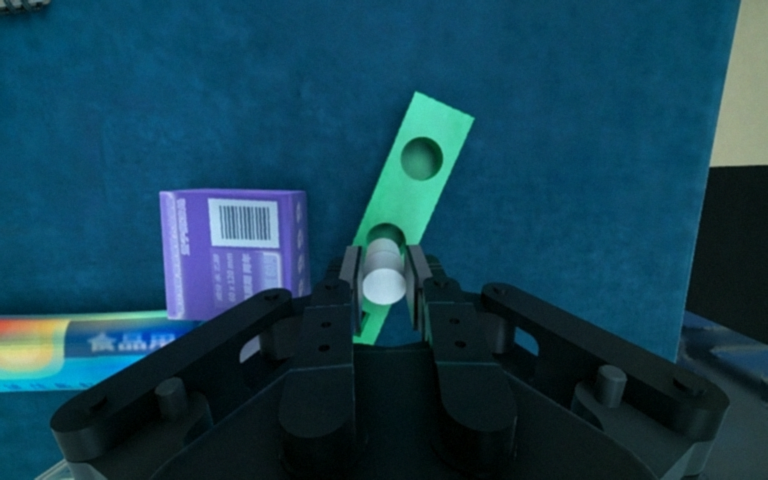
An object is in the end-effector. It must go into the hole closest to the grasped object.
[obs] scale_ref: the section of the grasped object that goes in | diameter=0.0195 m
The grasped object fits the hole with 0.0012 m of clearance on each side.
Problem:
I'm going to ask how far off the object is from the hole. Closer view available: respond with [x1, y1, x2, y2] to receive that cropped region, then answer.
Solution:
[310, 200, 430, 320]
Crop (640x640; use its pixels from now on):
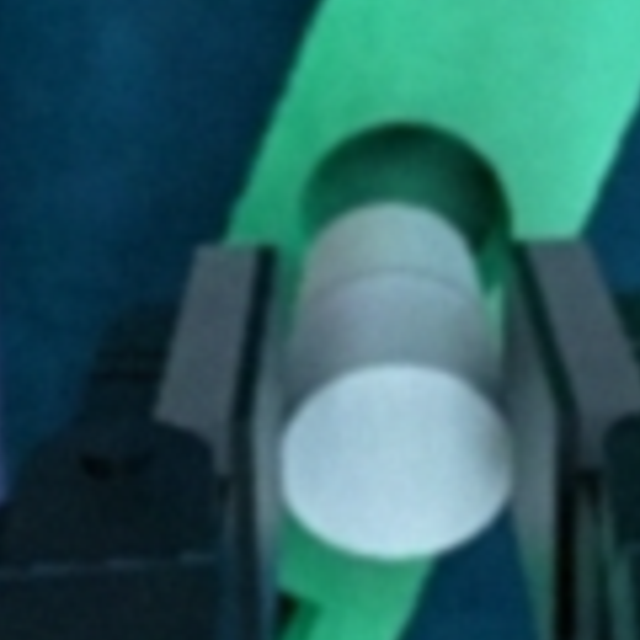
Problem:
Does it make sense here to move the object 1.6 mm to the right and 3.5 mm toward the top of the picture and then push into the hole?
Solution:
Not yet. Tilt the object's tail end 20 deg toward the top of the picture, pivoting on its leading end. Then make that move, and slide it straight in.
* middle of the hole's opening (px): [403, 230]
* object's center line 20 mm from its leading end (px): [393, 397]
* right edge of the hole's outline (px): [512, 230]
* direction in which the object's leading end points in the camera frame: [-0.02, -0.51, 0.86]
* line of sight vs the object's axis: 32 deg
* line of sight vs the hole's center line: 11 deg
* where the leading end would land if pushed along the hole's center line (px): [387, 264]
